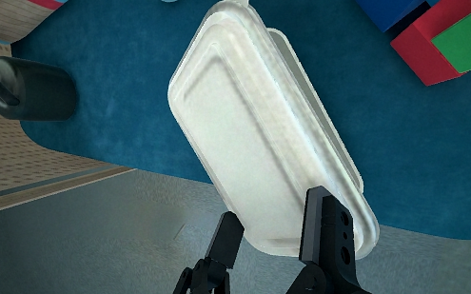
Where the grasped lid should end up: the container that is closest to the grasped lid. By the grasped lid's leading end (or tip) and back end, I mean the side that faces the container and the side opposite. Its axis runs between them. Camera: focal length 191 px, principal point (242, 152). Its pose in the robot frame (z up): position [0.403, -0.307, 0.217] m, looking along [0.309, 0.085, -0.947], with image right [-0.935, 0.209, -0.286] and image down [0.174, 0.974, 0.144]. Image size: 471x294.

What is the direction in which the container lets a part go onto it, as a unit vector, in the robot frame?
[0.00, 0.00, -1.00]
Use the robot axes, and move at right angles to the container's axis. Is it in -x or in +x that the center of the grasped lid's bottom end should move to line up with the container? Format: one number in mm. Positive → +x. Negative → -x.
-10.4
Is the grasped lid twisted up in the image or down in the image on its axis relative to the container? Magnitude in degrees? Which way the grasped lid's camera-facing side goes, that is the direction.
0°
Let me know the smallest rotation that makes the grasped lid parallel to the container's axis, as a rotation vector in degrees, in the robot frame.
[9, -25, 0]
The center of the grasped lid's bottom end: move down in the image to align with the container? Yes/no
no
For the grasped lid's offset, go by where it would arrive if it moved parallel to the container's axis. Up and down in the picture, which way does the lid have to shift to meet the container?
Up
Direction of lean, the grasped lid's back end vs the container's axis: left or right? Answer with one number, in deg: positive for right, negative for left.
-22
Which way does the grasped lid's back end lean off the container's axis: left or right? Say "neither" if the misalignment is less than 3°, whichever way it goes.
left
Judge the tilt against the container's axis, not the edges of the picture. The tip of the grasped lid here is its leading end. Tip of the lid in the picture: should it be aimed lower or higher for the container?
lower
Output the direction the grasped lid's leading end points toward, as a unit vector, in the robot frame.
[-0.42, -0.16, -0.89]
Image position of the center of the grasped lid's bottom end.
(251, 151)
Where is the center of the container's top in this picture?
(268, 137)
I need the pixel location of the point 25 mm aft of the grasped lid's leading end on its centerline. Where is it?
(231, 163)
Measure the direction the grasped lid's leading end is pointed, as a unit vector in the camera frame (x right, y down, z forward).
[0.62, -0.36, 0.70]
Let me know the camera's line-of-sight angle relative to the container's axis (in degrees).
10°
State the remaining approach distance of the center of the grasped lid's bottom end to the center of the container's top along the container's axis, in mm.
Can't tell exactly from nearly end-on: roughly 29 to 49 mm. A look from the side would help.
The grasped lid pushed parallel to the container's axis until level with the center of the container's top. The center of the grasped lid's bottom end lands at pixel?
(259, 146)
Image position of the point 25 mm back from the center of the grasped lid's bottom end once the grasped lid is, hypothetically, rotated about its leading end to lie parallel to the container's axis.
(242, 156)
